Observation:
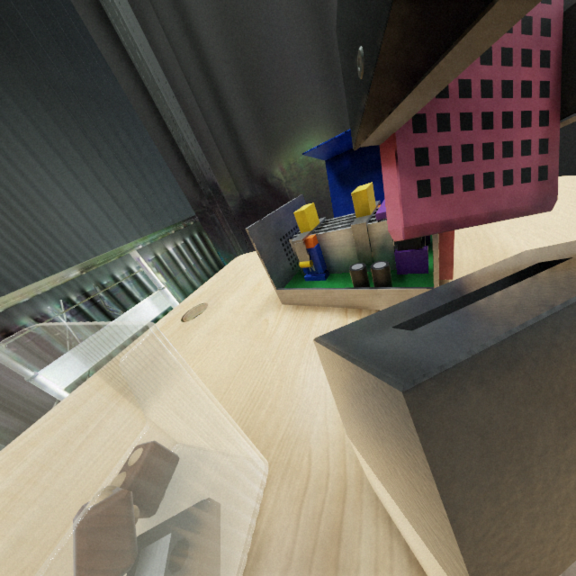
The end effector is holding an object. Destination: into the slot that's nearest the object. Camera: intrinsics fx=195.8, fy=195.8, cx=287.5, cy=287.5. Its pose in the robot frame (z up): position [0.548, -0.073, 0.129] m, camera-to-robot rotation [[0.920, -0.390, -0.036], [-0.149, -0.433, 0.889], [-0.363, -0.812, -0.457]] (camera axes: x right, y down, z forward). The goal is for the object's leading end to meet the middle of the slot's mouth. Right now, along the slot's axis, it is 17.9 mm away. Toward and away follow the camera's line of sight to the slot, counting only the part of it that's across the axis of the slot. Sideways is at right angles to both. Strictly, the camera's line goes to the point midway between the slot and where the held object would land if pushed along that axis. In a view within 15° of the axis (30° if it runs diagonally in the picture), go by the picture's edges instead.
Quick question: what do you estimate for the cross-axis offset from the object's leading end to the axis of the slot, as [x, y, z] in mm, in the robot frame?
[-4.8, -0.1, 0.4]
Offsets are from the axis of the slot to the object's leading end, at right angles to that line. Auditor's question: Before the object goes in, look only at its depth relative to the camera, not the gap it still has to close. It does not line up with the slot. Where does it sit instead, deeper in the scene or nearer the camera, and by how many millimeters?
Deeper in the scene, 3.4 mm
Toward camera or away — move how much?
3.4 mm toward the camera.
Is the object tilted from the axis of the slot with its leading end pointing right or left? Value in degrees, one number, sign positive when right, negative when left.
-14
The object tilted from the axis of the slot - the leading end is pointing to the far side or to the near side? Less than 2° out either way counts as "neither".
neither
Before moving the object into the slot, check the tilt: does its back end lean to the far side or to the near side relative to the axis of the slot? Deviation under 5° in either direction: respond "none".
none
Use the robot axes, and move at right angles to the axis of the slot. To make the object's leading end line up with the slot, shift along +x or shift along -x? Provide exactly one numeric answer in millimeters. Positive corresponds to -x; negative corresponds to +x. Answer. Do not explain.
4.8
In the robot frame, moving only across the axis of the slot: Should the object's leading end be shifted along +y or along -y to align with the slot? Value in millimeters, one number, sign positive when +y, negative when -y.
-0.1
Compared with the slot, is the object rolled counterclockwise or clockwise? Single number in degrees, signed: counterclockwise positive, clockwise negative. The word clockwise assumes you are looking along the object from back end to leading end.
1
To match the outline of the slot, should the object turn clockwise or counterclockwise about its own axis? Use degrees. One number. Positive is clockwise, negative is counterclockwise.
1
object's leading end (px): (478, 225)
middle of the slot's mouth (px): (486, 291)
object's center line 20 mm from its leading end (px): (476, 148)
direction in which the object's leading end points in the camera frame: [0.18, 0.97, 0.16]
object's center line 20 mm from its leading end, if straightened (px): (453, 159)
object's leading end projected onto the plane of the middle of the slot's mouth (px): (501, 285)
